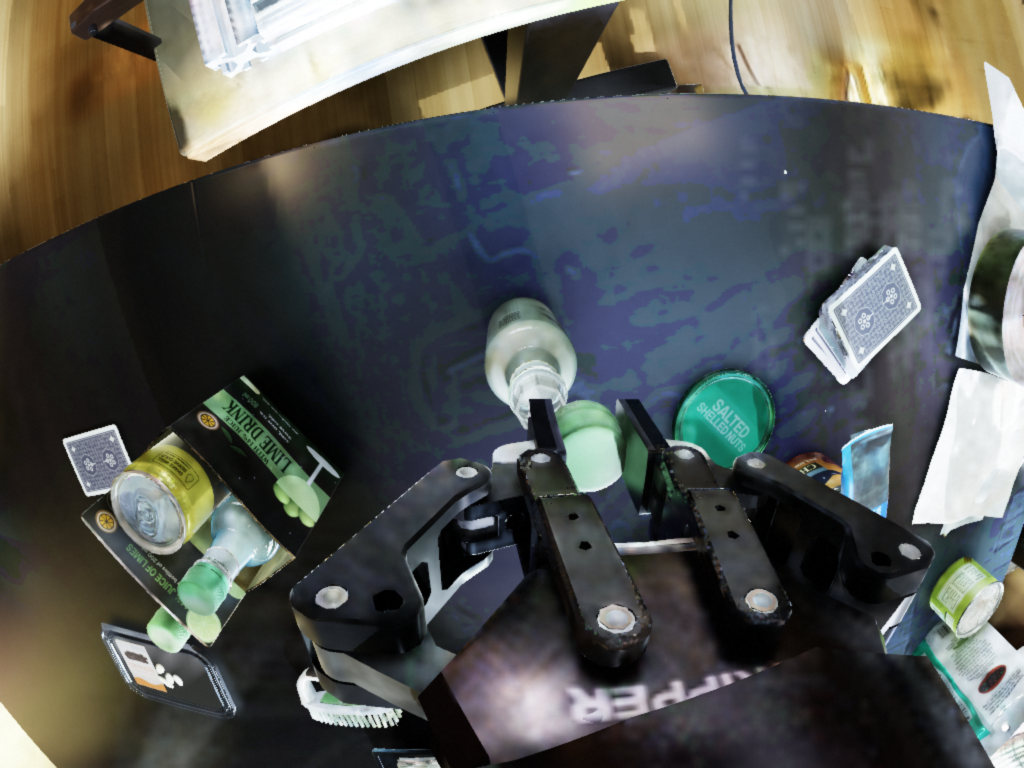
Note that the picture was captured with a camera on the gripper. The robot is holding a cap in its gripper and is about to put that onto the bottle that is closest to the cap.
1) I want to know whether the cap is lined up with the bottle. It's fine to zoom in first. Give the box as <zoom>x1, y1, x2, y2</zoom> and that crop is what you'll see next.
<zoom>480, 350, 680, 550</zoom>
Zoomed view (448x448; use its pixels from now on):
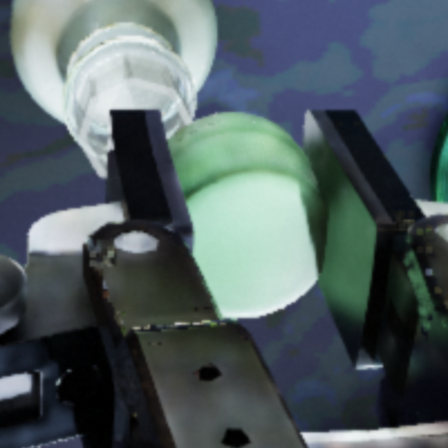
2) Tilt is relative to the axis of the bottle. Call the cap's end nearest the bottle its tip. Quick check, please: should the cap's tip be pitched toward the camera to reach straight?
No
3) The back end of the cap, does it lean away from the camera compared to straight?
Yes
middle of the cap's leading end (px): [227, 186]
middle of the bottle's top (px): [136, 133]
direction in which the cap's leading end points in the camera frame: [-0.04, -0.37, 0.93]
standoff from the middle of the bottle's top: 30 mm
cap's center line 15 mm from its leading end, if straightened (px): [242, 227]
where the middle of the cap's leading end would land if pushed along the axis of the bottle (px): [201, 122]
